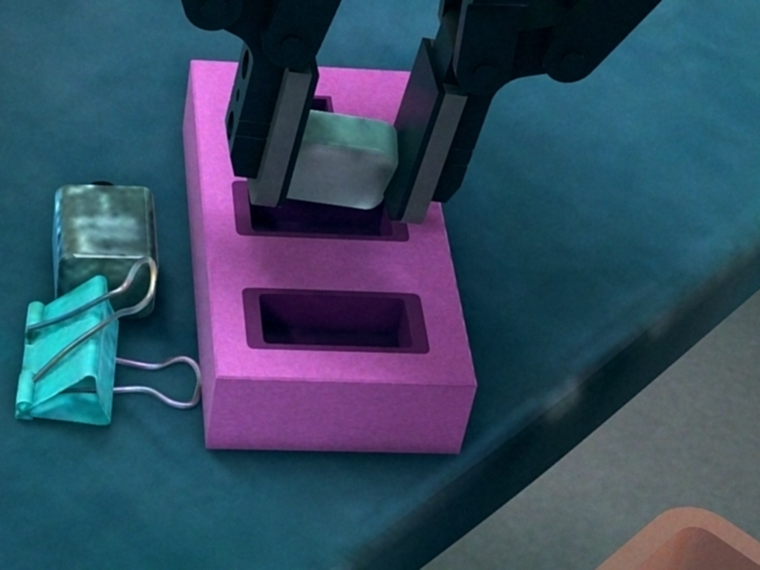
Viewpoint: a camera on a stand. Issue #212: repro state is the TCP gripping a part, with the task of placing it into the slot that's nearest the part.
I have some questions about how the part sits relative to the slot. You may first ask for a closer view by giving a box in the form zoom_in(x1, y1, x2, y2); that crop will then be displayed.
zoom_in(190, 30, 450, 290)
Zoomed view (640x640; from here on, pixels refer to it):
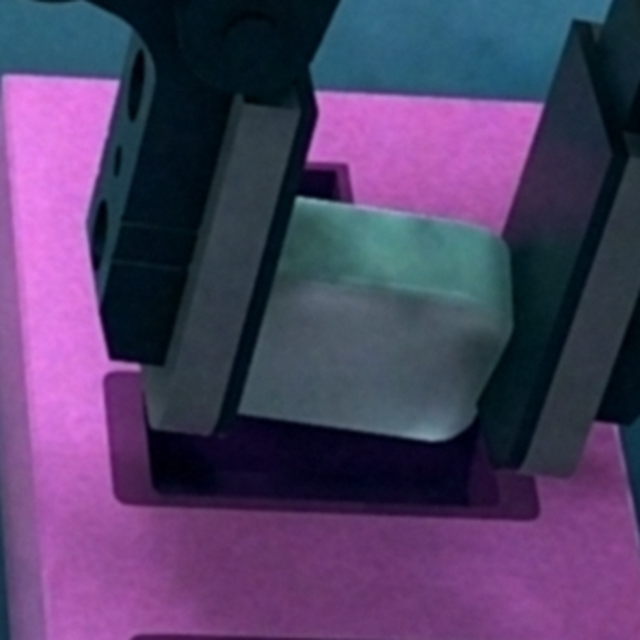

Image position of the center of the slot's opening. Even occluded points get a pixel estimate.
(320, 445)

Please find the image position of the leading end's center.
(324, 385)

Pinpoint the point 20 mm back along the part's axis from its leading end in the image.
(378, 255)

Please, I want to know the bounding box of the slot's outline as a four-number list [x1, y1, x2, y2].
[141, 382, 501, 507]

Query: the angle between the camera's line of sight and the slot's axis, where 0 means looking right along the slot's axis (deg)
49 degrees

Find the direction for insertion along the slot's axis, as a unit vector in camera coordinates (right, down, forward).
[-0.15, 0.73, 0.67]

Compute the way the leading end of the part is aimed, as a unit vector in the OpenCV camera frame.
[-0.27, 0.55, 0.79]

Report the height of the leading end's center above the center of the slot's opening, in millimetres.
3.6 mm

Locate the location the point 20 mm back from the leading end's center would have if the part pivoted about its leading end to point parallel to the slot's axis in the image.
(354, 220)

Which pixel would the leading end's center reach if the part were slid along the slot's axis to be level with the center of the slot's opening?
(319, 414)

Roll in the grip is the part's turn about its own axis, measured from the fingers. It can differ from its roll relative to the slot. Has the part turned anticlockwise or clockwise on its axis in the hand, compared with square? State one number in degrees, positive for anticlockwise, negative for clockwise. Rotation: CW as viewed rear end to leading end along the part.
-2

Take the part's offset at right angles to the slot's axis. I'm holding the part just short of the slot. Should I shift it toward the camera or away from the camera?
I should shift it toward the camera.

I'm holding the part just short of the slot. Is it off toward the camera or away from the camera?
It's off away from the camera.

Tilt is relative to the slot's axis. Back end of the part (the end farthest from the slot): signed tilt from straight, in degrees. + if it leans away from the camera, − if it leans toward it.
-11°

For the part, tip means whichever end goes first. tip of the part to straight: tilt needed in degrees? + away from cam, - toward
-11°

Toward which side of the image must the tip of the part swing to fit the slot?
Right

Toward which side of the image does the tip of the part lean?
Left

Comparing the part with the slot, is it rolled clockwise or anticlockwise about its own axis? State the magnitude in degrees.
clockwise, 2 degrees

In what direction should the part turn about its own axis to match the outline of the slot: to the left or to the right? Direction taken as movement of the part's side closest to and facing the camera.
right

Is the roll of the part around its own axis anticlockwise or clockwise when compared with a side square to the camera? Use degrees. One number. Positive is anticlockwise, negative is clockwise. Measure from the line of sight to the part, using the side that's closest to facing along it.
19
